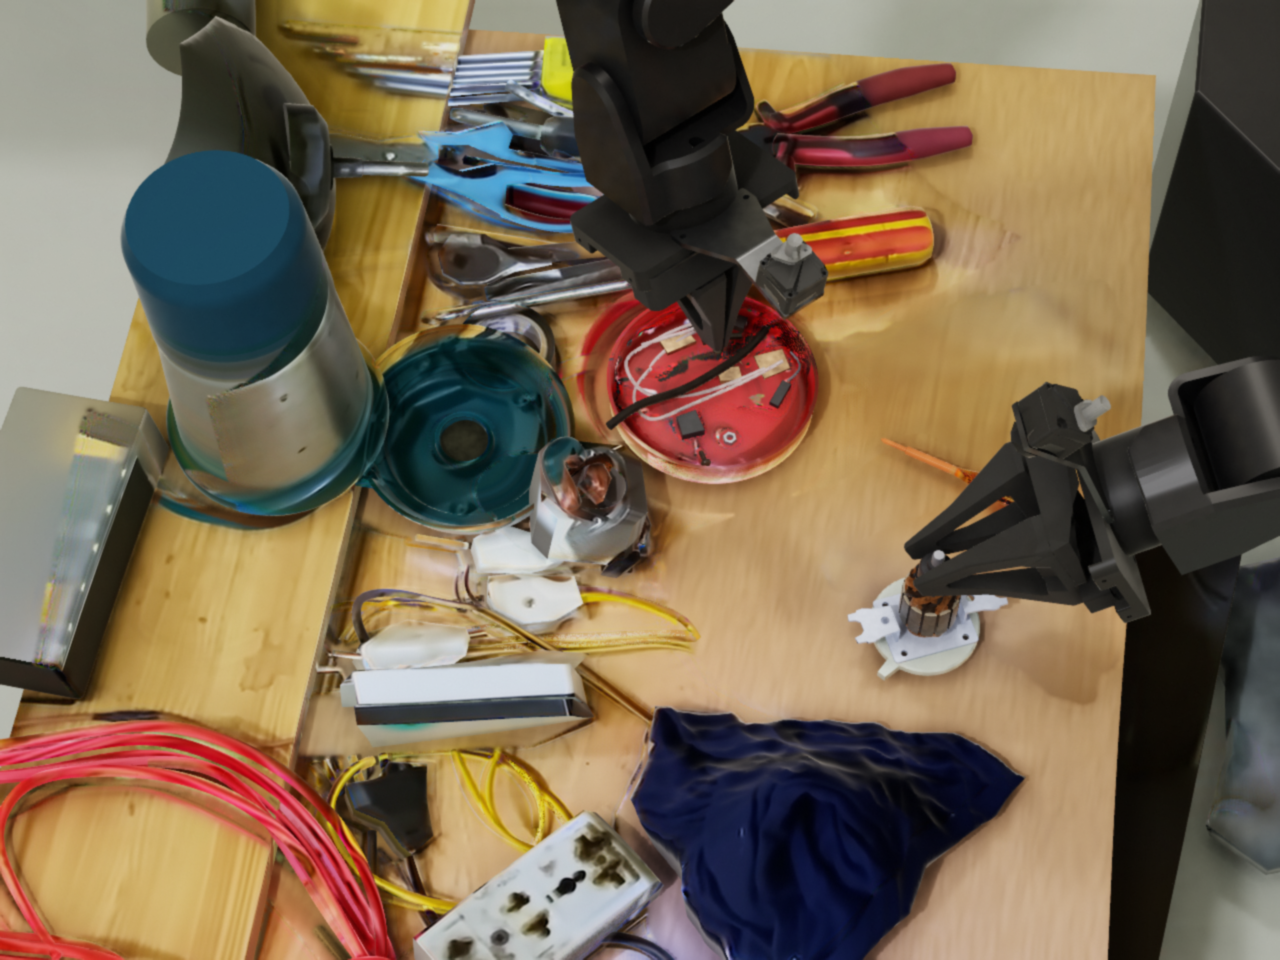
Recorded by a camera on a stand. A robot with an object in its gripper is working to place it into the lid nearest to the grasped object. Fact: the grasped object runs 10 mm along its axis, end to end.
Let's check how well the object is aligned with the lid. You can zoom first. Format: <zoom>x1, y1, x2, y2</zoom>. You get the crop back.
<zoom>530, 140, 960, 570</zoom>
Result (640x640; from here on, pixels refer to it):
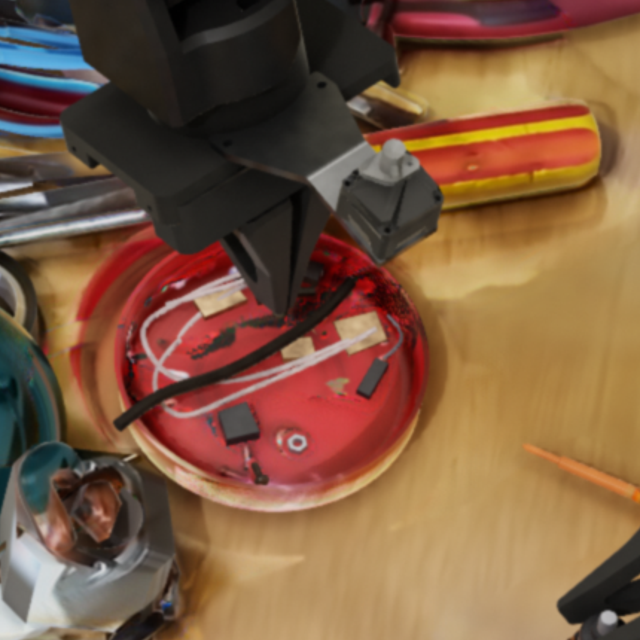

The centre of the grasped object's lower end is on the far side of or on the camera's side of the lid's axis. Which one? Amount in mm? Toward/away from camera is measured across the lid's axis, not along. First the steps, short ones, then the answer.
Lower end at x=280, y=314, lid at x=271, y=356
Gap along the axis ≈ 3.0 mm
Pushed straight in, it lands at x=279, y=319
Its miss has a component of 37.9 px away from the camera
Scale that way ≈ 2.35 px/mm
Offset = 37.9 / 2.35 = 16.1 mm
Answer: 16.1 mm to the far side

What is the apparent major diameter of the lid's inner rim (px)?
305

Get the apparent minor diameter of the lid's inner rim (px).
253

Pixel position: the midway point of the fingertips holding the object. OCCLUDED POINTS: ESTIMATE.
x=275, y=302

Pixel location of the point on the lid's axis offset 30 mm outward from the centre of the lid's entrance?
x=274, y=310

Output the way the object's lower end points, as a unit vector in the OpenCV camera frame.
[0.03, 0.55, 0.83]

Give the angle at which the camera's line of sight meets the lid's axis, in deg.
33

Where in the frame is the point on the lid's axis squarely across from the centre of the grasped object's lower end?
x=272, y=352
